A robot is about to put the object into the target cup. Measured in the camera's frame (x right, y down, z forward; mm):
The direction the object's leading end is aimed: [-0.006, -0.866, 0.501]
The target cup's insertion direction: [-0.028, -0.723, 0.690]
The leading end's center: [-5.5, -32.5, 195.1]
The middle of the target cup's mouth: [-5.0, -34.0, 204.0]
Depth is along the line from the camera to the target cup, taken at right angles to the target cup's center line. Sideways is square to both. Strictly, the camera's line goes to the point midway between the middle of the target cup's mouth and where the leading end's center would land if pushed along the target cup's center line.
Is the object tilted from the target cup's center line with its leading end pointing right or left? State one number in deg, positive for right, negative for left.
1
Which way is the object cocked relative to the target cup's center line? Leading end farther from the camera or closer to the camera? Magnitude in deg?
14 degrees closer
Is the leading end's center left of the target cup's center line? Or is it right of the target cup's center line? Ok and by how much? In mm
1 mm left
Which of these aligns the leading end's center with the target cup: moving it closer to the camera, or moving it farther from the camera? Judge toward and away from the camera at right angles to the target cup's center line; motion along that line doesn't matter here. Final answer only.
farther
